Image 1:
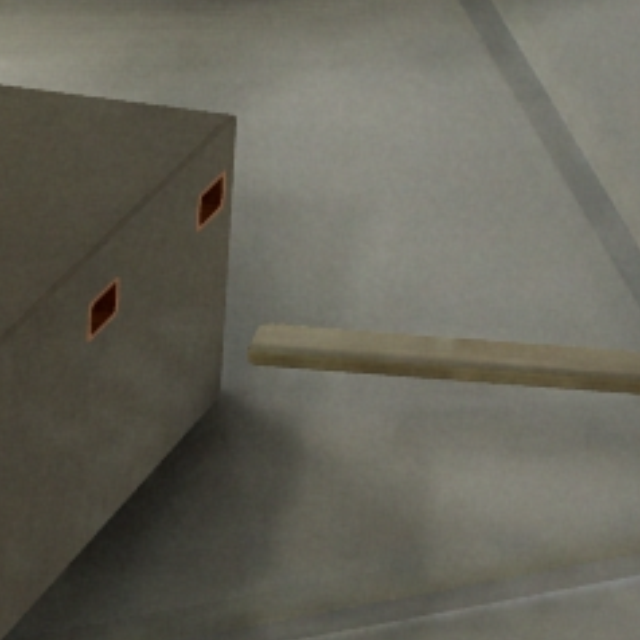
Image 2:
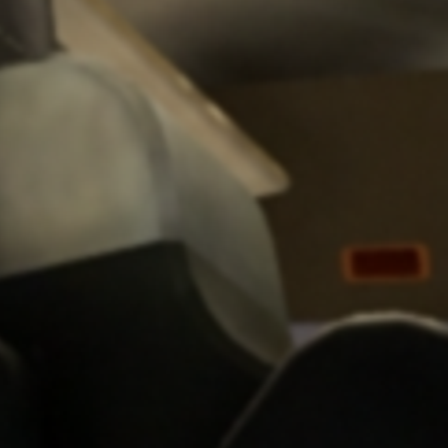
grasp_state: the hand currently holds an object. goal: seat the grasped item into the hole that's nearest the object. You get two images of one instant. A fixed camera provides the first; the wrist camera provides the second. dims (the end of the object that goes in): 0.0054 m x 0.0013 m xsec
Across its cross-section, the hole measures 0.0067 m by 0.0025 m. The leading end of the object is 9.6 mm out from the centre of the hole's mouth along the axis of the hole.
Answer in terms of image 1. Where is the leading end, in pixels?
(253,343)
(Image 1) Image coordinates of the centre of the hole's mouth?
(103,308)
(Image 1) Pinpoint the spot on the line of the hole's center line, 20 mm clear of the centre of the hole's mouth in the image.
(362,345)
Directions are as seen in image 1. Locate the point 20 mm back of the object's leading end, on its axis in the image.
(514,362)
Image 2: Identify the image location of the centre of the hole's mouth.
(385,262)
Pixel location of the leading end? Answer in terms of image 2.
(265,187)
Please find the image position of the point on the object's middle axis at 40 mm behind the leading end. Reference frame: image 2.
(94,37)
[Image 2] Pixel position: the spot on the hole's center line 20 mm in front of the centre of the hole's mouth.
(327,187)
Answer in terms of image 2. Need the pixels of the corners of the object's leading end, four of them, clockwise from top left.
(239,186), (289,175), (292,188), (241,200)
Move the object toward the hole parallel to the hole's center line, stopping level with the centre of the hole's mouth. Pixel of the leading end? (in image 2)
(294,222)
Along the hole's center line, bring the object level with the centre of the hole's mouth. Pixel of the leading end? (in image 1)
(133,326)
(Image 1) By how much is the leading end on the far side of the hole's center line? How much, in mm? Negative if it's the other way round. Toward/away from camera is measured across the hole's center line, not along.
9.6
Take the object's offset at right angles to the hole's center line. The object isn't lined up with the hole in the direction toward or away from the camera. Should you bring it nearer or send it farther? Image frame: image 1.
Nearer
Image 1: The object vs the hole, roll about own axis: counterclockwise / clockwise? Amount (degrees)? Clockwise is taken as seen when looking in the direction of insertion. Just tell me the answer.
Counterclockwise, 8°
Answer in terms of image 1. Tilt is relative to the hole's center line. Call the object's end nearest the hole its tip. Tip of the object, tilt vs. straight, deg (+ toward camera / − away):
2°
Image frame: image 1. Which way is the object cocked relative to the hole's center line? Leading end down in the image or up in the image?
Down
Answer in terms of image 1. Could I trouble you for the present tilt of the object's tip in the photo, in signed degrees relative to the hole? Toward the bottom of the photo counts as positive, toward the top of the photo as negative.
+4°
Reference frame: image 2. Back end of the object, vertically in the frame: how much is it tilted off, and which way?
3°, down
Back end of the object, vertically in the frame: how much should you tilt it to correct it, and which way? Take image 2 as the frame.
3°, up
